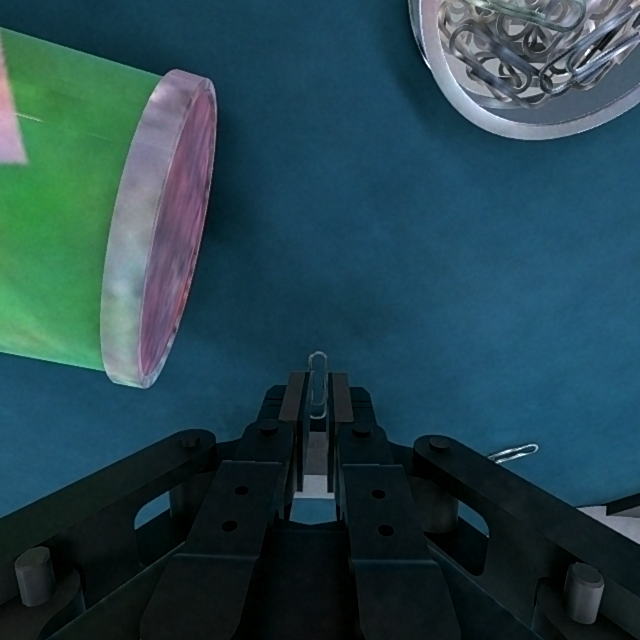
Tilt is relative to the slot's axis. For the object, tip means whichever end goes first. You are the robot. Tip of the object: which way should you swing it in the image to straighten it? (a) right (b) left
b
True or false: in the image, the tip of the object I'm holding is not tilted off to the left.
True
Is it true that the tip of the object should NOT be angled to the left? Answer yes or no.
no
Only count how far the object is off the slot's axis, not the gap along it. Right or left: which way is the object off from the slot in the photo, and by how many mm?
Right, 2.0 mm
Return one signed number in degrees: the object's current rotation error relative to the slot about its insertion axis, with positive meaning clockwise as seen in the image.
5.0
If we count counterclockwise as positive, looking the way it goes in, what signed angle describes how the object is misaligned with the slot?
-5.0°
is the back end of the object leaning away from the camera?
yes
